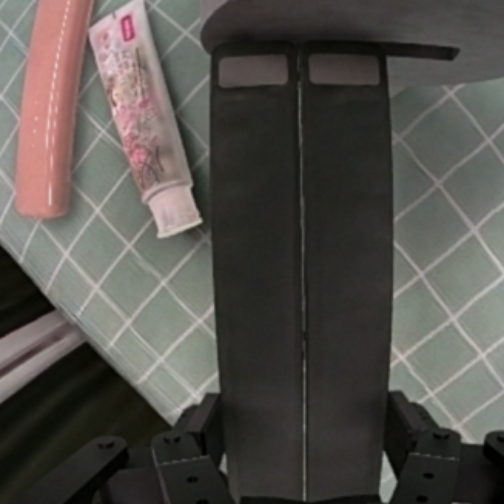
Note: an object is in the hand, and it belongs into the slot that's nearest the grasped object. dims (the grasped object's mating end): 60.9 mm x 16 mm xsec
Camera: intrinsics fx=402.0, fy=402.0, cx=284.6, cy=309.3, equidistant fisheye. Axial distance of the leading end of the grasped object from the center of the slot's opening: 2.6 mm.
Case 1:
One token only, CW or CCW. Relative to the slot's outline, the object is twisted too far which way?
CW
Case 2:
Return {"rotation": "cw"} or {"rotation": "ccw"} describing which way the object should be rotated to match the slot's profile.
{"rotation": "ccw"}
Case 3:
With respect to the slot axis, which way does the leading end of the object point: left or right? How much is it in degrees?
Left, 1°
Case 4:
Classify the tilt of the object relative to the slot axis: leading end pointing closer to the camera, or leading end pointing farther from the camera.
Farther
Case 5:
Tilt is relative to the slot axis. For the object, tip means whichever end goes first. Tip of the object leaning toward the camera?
No
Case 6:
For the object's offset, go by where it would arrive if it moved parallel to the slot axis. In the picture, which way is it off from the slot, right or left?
left
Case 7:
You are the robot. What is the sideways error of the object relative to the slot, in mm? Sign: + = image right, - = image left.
-28.6 mm
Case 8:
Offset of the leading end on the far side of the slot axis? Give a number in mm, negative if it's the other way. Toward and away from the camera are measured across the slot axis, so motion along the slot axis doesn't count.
-9.3
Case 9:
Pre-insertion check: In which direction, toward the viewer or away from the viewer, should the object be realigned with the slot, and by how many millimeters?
Away from the viewer, 9.3 mm
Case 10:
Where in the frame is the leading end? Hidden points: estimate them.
[298, 47]
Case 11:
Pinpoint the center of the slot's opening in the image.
[376, 49]
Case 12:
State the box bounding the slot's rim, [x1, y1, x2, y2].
[290, 42, 463, 61]
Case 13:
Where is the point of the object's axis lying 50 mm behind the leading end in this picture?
[301, 180]
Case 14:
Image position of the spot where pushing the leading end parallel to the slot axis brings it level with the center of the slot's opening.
[297, 41]
